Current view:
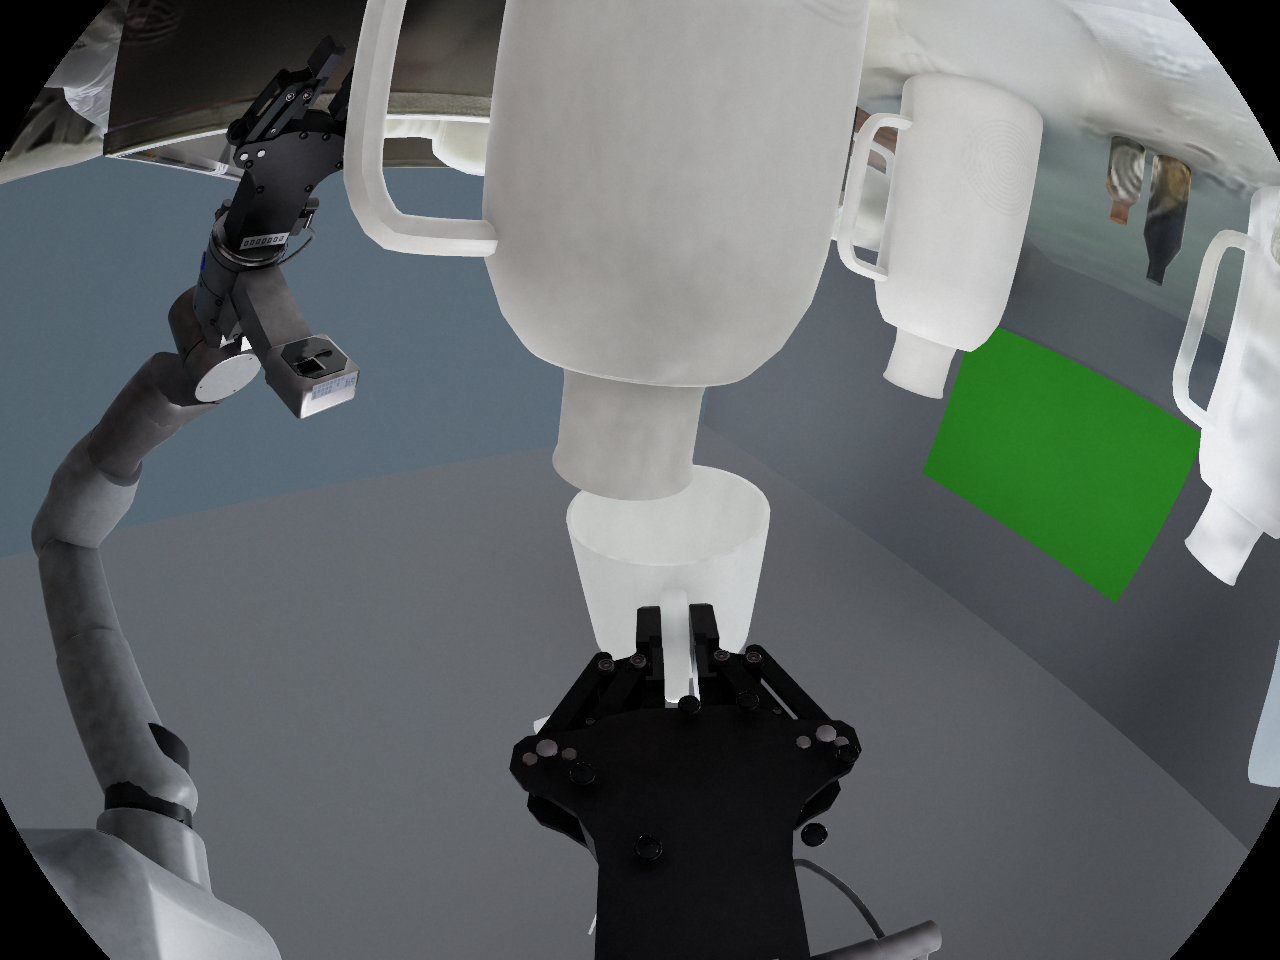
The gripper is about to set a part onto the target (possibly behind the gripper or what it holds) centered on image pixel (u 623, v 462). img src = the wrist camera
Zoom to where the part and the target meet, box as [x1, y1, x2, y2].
[470, 360, 830, 720]
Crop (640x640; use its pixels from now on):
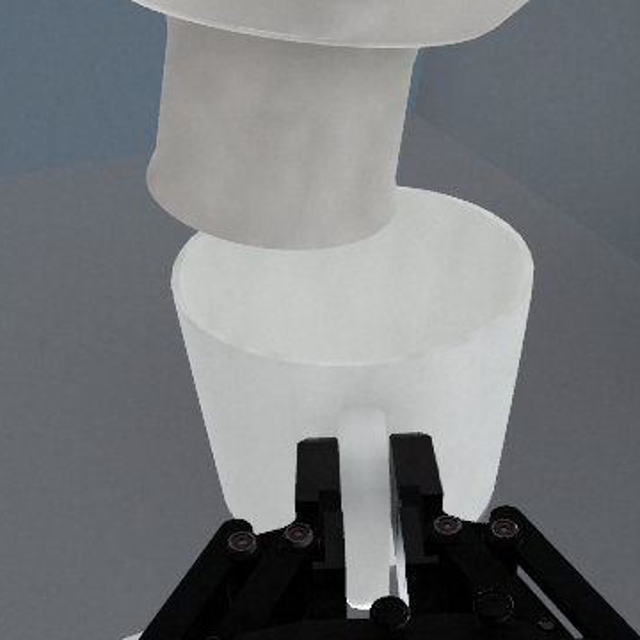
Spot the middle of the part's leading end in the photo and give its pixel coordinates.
(352, 259)
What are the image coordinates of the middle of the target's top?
(272, 181)
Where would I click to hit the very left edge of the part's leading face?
(175, 260)
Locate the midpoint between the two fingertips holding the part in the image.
(362, 452)
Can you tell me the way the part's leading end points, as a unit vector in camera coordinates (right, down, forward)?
[-0.06, -0.90, -0.44]
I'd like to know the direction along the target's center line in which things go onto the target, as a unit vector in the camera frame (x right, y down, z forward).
[0.13, -0.86, -0.49]
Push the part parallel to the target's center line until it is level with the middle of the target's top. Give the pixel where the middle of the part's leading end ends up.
(362, 200)
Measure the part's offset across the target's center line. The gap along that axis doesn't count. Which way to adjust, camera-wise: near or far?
Far.
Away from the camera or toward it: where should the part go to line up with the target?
Away from it
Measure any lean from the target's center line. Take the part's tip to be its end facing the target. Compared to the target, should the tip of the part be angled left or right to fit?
Right.
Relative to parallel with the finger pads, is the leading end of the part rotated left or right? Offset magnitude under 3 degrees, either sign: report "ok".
ok
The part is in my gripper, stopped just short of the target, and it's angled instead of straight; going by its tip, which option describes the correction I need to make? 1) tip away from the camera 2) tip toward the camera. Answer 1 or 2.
2
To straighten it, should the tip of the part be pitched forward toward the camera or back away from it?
The tip should be pitched forward toward the camera.
